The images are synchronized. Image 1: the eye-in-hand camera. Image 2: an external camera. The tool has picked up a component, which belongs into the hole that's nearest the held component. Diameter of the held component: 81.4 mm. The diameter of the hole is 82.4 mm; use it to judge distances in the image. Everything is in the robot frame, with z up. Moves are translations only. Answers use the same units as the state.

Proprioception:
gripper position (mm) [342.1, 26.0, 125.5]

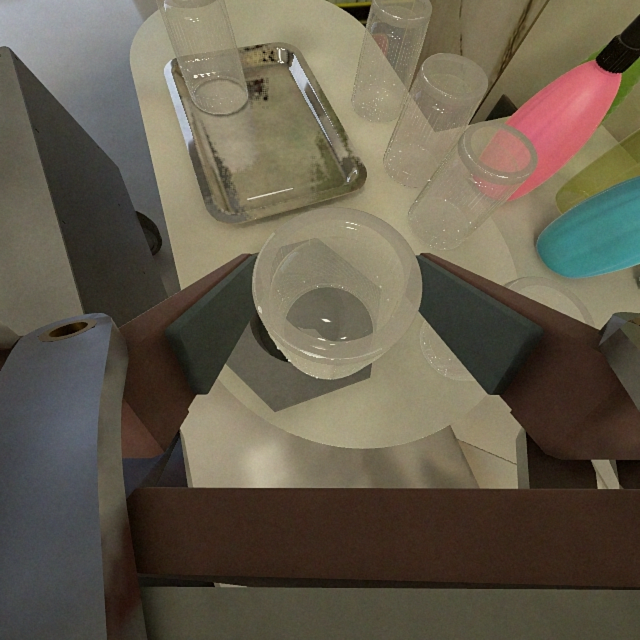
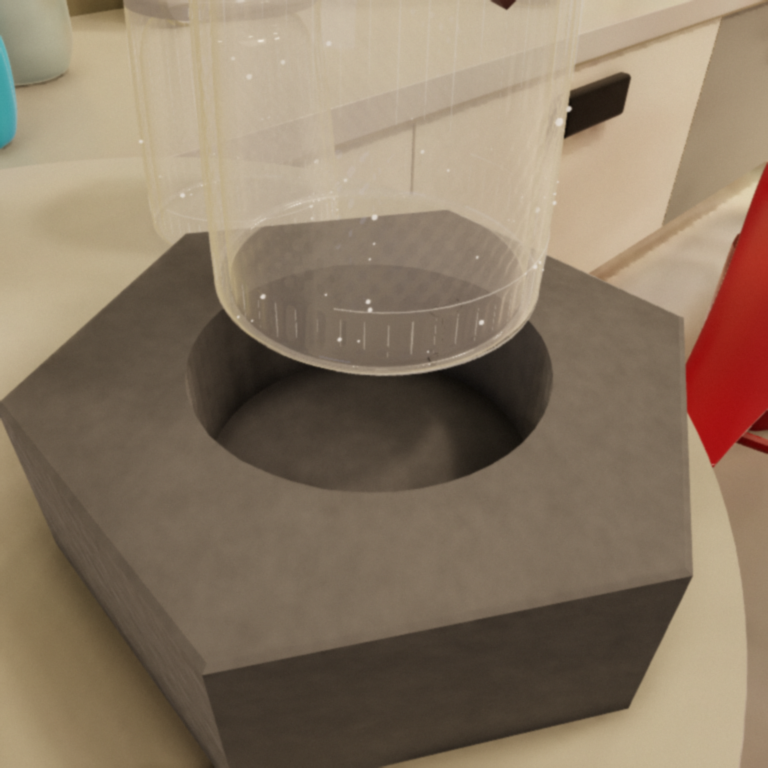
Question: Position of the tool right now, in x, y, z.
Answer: [342.1, 26.0, 125.5]
